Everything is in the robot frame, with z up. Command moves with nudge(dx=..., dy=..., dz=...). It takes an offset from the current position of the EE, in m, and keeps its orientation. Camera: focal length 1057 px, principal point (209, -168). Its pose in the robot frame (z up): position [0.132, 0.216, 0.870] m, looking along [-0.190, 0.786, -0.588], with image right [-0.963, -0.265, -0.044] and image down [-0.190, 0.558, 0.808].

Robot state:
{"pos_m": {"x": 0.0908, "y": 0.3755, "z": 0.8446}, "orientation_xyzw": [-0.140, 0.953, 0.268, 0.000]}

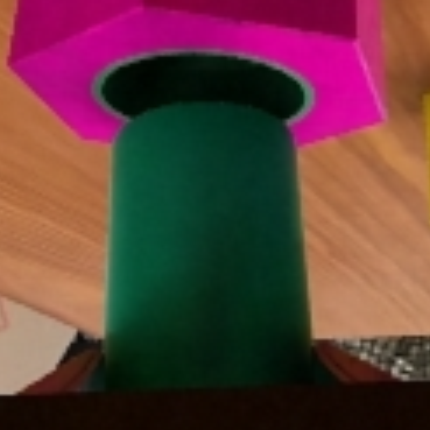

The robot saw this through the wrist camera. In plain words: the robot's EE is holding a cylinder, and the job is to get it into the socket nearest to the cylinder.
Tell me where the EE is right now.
{"x": 0.0908, "y": 0.3755, "z": 0.8446}
